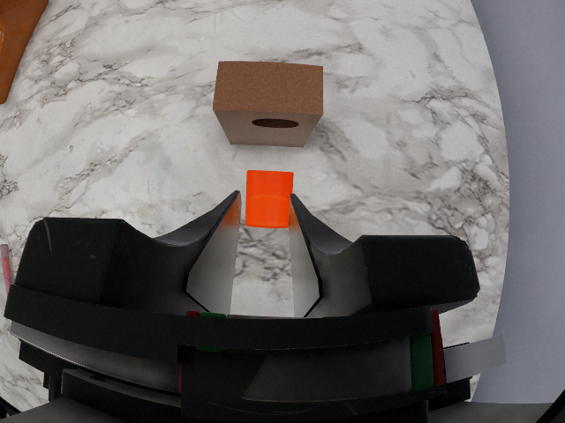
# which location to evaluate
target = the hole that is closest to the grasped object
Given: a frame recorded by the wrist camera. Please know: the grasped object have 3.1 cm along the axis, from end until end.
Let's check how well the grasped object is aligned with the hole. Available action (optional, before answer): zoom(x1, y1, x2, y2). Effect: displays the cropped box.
zoom(170, 80, 360, 270)
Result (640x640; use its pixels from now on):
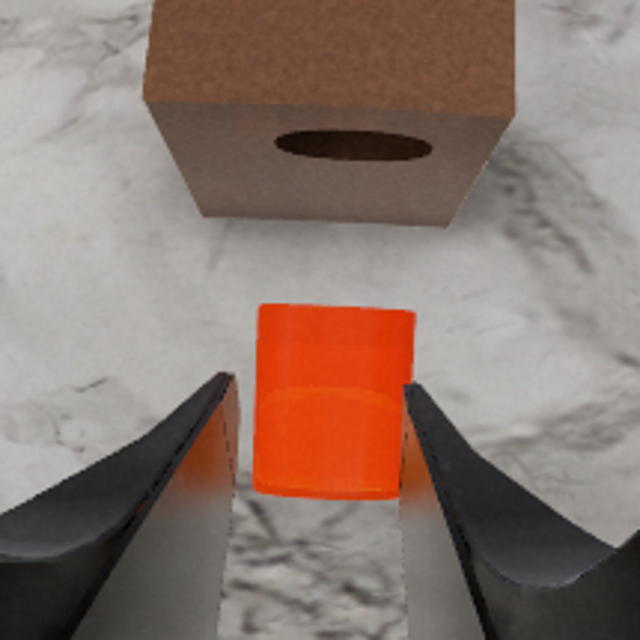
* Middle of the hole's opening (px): x=353, y=146
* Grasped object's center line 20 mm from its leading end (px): x=331, y=428
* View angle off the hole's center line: 70.8°
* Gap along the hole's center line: 29.8 mm
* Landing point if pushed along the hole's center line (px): x=345, y=137
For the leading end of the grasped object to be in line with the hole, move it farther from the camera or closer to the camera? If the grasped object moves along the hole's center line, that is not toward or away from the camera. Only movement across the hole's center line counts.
Farther
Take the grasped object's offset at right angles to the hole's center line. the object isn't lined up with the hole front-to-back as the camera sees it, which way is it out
forward, toward the camera
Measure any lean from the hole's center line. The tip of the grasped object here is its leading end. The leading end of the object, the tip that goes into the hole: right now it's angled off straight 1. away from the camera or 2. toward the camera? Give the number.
2
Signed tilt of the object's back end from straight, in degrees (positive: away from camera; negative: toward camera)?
+6.4°
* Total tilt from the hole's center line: 6.4°
